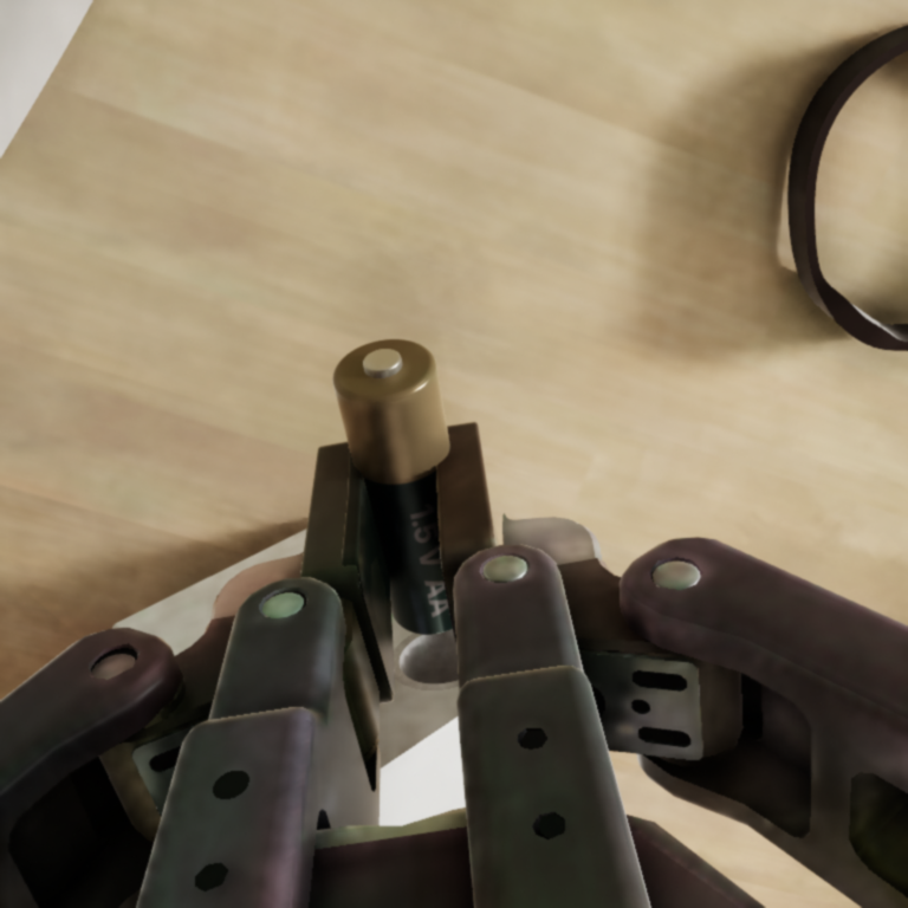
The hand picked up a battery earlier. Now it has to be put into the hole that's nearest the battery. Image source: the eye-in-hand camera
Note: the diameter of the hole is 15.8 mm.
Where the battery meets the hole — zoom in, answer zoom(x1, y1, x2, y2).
zoom(160, 290, 710, 840)
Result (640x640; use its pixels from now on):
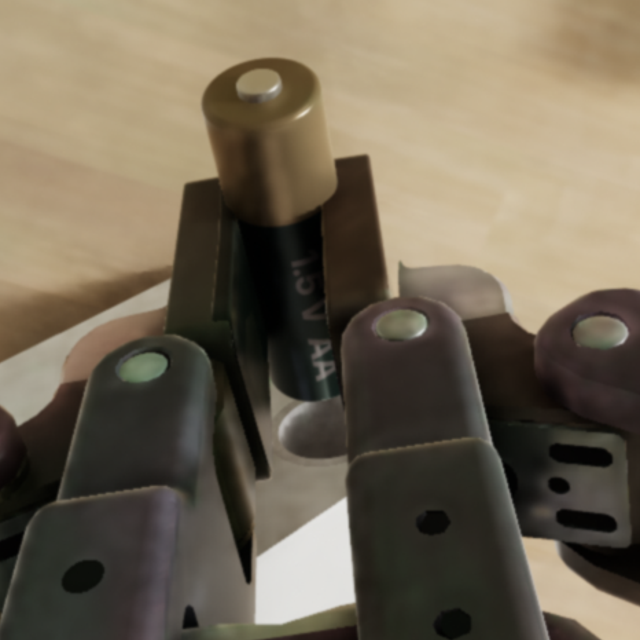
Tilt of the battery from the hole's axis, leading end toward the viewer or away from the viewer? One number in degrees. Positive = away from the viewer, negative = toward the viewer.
17
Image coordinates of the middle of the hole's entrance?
(331, 424)
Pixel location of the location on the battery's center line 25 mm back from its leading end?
(291, 240)
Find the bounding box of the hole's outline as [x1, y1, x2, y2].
[278, 393, 385, 458]
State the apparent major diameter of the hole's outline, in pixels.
108
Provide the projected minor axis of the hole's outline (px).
63
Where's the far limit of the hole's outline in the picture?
(325, 395)
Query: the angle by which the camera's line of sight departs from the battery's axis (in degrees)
41
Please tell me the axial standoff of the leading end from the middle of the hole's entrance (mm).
9.9
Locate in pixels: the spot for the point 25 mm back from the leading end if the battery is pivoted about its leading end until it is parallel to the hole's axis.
(285, 211)
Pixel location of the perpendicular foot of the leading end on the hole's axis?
(319, 367)
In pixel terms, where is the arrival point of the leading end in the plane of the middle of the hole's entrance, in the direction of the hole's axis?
(330, 424)
